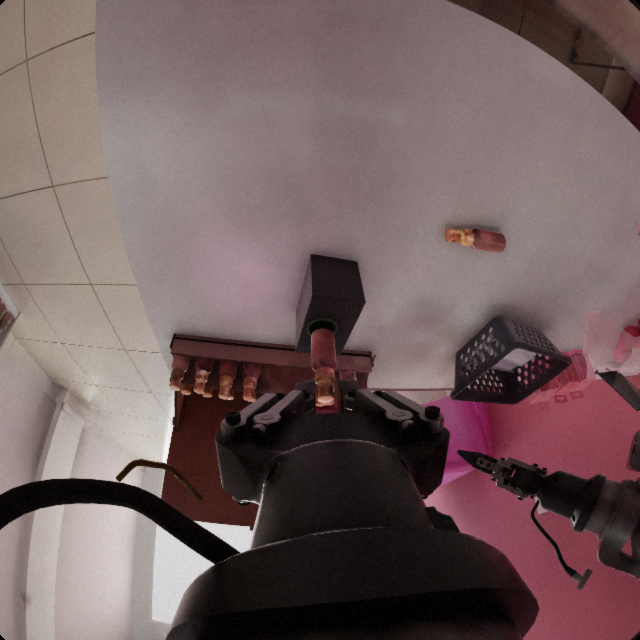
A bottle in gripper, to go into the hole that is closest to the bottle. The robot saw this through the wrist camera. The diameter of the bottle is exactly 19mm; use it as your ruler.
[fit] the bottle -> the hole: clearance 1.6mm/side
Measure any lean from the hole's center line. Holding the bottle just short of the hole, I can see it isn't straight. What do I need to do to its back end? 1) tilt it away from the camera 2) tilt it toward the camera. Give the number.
2

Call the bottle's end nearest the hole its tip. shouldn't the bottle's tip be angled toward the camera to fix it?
no

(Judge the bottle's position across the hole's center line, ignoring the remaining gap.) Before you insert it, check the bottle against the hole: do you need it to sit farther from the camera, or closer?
Farther

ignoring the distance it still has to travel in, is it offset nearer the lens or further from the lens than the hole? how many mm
nearer the lens, 2 mm
